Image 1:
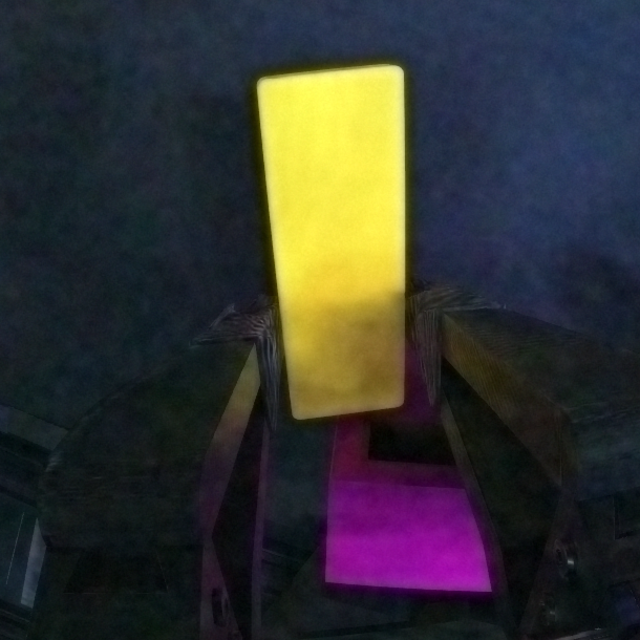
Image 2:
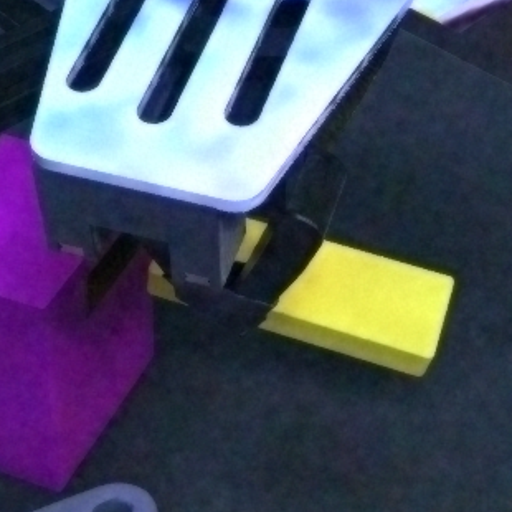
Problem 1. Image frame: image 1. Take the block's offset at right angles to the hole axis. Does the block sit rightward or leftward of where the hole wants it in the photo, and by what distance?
Leftward, 20.3 mm
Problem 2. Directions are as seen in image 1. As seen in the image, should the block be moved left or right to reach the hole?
Right
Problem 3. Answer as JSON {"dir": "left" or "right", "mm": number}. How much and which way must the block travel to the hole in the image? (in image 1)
{"dir": "right", "mm": 20.3}
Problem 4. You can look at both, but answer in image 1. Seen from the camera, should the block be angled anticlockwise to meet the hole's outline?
No
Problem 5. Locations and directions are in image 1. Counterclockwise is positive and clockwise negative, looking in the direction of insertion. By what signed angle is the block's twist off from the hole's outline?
+12°
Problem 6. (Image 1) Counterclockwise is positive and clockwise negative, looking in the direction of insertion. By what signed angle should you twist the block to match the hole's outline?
-12°
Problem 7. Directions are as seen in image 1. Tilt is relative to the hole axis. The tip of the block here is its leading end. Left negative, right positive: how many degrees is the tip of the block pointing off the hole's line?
6°
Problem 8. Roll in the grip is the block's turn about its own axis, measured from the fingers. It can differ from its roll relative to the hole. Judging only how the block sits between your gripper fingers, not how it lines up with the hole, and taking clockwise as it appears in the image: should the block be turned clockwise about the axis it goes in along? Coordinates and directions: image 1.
Yes
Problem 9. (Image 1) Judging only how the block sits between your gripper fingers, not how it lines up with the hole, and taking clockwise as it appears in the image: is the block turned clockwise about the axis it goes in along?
No
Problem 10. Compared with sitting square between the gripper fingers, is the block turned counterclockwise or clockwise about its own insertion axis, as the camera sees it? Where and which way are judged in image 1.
Counterclockwise
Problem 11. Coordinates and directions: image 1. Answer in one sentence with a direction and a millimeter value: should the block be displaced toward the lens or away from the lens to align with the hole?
It should be displaced 6.5 mm toward the lens.
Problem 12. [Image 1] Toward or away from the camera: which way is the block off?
Away from the camera
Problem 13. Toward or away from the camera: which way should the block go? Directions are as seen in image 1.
Toward the camera
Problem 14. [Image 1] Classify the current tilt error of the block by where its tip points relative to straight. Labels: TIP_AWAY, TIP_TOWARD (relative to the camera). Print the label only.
TIP_TOWARD
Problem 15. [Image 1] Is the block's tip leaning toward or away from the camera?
It's leaning toward the camera.
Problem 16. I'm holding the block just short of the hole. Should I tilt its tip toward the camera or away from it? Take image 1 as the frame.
Away from the camera.
